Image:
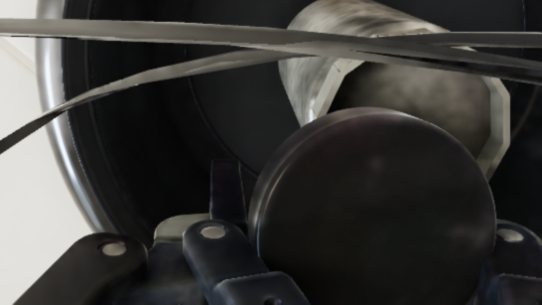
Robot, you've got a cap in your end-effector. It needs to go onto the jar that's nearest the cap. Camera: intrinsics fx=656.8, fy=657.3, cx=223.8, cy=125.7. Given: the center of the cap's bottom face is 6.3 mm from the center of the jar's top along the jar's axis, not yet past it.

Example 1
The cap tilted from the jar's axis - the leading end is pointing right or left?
left

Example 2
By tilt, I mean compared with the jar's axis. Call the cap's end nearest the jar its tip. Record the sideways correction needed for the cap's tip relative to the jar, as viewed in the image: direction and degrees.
Right, 5°

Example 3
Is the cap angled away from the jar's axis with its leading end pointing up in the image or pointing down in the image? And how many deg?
down, 7°

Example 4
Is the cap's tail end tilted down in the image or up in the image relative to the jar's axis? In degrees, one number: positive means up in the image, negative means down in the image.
7

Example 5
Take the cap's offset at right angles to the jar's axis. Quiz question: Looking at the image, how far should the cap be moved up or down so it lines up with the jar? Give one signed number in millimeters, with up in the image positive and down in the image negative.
+16.3 mm

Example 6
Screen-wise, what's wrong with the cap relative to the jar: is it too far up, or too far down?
It's too far down on the screen.

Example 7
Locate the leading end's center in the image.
(361, 220)

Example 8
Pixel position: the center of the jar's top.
(414, 130)

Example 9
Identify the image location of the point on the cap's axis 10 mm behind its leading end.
(377, 236)

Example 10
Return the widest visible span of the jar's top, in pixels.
200 px

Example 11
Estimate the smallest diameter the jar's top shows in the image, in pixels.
181 px

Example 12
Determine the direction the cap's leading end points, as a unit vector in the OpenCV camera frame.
[-0.09, -0.16, 0.98]

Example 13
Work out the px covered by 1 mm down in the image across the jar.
4.9

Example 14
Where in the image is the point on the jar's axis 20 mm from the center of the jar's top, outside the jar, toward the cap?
(446, 164)

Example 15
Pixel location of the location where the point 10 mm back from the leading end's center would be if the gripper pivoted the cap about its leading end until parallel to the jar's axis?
(371, 242)

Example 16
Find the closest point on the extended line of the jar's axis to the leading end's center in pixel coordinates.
(423, 140)

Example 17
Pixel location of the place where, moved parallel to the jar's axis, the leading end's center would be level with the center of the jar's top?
(355, 207)

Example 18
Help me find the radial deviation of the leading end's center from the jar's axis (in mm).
19.5 mm
